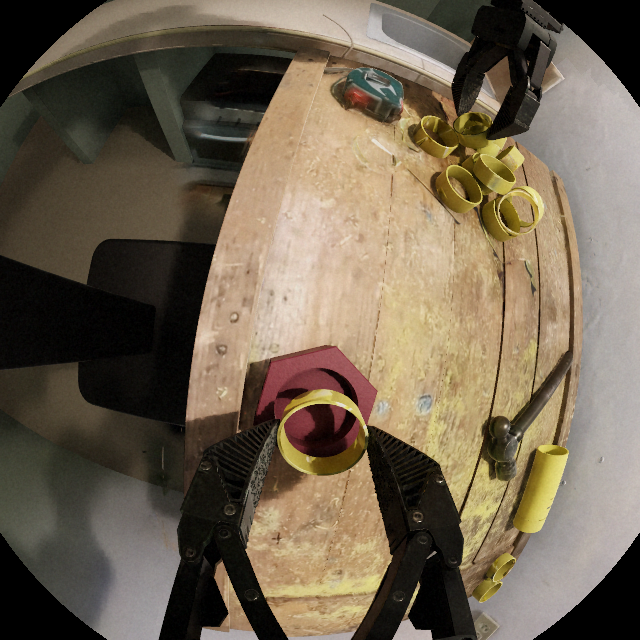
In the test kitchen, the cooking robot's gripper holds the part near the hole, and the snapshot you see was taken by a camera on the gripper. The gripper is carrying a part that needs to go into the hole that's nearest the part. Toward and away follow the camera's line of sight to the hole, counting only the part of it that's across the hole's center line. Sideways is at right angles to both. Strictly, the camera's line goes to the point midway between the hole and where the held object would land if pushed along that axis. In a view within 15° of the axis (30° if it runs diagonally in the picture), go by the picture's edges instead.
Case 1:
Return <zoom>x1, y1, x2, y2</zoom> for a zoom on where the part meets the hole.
<zoom>200, 310, 410, 520</zoom>
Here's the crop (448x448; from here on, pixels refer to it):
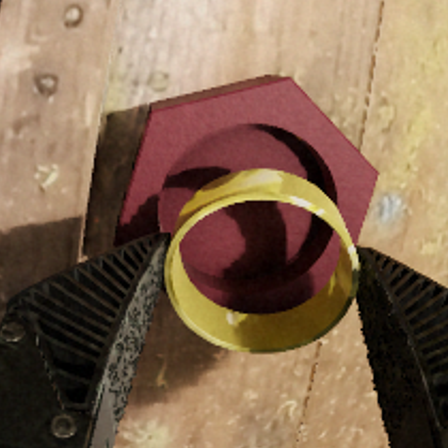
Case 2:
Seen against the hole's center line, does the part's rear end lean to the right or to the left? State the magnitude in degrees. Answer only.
12° left
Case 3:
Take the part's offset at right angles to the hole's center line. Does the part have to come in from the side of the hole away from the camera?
Yes
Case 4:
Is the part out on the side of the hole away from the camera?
Yes
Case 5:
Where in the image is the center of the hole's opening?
(250, 212)
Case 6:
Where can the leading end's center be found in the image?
(260, 248)
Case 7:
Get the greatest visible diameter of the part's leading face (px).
174
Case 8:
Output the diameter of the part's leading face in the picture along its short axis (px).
150
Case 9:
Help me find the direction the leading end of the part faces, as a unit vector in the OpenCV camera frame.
[-0.02, -0.05, 1.00]
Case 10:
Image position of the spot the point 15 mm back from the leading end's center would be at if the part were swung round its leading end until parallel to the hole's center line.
(270, 265)
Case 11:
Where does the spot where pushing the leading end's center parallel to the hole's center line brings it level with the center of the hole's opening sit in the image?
(253, 238)
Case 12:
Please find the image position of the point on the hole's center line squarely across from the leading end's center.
(256, 220)
